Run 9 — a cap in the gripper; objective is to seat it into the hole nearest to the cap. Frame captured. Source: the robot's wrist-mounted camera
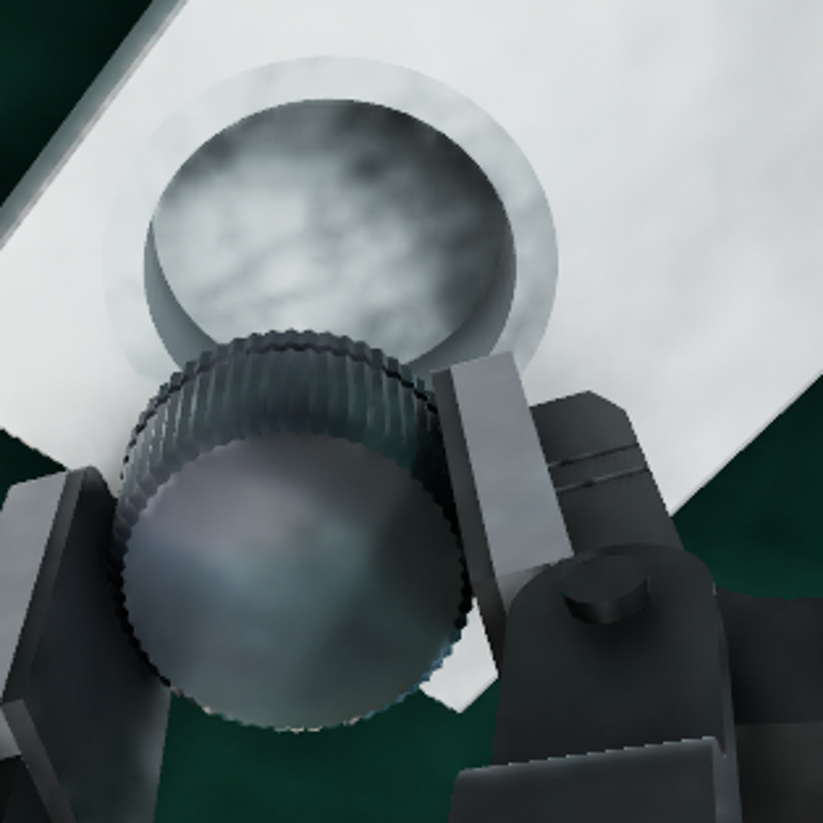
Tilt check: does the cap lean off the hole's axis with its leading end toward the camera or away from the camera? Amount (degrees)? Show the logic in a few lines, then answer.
If it were straight, the cap would be seen about 33° from end-on
It's seen about 26° from end-on
Its tail end leans 33 - 26 = 7° toward the camera, so its leading end points away from the camera
=> 7° away

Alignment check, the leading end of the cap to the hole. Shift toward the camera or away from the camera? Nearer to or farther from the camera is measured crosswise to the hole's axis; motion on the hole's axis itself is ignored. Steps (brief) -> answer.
Leading end at [295, 490], hole at [329, 277]
Gap along the axis ≈ 3.5 mm
Pushed straight in, it lands at [295, 468]
Its miss has a component of 191.3 px away from the camera
Scale that way ≈ 10.24 px/mm
Offset = 191.3 / 10.24 = 18.7 mm
=> Toward
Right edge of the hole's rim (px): [516, 279]
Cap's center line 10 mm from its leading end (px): [293, 544]
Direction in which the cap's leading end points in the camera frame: [0.00, -0.44, 0.90]
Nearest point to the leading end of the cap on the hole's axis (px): [329, 296]
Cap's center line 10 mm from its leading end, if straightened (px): [293, 556]
